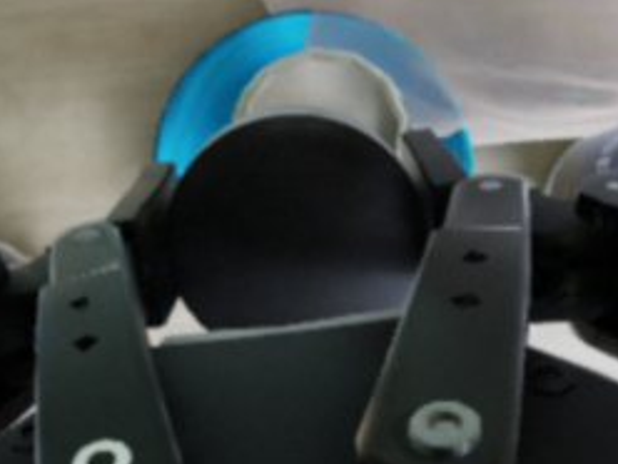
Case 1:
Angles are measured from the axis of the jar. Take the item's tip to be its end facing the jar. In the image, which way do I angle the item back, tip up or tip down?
Tip down
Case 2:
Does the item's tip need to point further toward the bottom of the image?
Yes
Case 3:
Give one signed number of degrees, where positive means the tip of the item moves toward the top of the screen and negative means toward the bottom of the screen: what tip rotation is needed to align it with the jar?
-20
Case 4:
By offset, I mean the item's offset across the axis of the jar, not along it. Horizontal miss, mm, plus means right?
-6.9 mm
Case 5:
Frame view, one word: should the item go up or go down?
up
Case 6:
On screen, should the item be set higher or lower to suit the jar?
higher
